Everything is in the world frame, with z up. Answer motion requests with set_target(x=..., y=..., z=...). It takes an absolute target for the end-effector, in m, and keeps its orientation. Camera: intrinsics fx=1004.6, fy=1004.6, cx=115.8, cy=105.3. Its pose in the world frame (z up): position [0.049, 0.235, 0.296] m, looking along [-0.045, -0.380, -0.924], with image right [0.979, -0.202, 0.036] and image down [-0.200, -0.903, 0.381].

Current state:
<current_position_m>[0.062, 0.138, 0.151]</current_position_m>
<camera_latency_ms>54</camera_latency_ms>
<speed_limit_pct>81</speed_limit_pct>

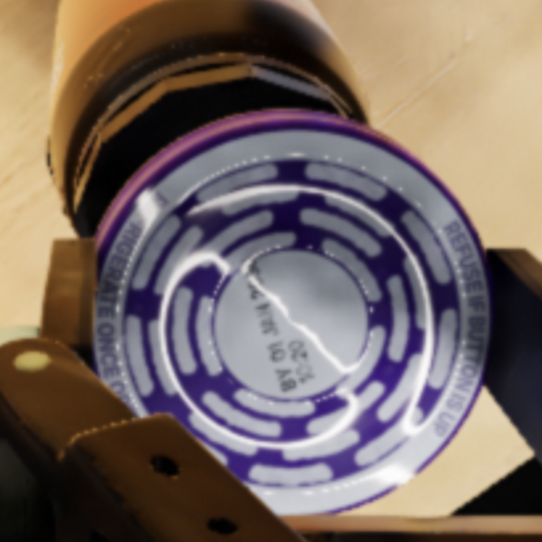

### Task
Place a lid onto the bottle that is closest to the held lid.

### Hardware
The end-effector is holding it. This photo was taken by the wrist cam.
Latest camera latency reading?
54 ms
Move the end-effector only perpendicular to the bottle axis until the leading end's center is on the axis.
set_target(x=0.058, y=0.140, z=0.151)
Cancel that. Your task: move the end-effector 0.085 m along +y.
set_target(x=0.062, y=0.223, z=0.151)
